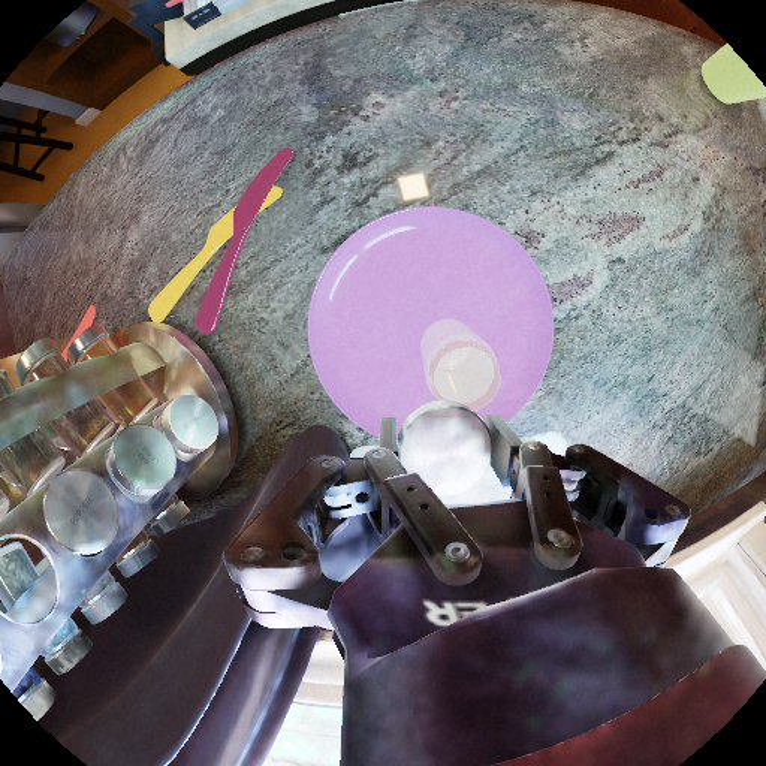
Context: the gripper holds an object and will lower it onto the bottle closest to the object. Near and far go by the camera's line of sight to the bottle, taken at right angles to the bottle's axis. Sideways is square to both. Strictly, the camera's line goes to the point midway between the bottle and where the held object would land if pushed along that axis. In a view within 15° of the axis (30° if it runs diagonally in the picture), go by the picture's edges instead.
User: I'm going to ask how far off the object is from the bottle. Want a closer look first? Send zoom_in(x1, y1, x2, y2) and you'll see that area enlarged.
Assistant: zoom_in(310, 310, 570, 570)
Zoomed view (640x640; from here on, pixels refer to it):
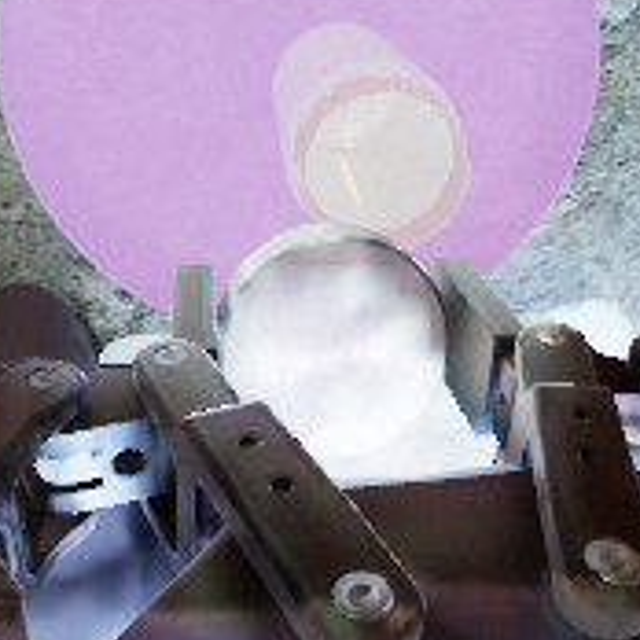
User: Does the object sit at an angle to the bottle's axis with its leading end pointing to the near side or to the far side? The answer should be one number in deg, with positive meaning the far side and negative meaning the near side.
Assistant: +9
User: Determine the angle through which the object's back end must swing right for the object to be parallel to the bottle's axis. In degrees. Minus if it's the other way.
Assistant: -7
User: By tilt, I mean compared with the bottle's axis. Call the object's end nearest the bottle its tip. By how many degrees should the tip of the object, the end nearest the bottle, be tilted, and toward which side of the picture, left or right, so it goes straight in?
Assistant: 7° to the right
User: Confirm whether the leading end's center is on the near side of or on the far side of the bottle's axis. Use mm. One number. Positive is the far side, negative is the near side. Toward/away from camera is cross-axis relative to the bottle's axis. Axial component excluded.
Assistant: +20
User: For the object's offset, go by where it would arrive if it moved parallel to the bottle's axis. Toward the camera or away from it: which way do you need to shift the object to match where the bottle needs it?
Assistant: Toward
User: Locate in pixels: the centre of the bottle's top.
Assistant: (385, 172)
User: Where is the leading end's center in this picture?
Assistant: (325, 331)
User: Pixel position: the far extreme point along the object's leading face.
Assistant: (358, 424)
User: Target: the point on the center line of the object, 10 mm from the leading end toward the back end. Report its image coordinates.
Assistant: (334, 347)
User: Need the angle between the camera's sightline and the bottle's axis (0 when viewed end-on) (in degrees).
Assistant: 20
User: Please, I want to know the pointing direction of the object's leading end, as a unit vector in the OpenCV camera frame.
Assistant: [0.01, -0.13, 0.99]
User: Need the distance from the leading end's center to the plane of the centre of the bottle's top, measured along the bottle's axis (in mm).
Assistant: 22
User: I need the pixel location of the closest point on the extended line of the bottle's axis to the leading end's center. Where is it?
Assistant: (404, 207)
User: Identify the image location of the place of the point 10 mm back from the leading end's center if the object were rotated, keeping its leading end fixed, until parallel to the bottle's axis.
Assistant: (330, 356)
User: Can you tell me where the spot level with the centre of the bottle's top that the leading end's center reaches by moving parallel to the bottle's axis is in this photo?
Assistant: (317, 283)
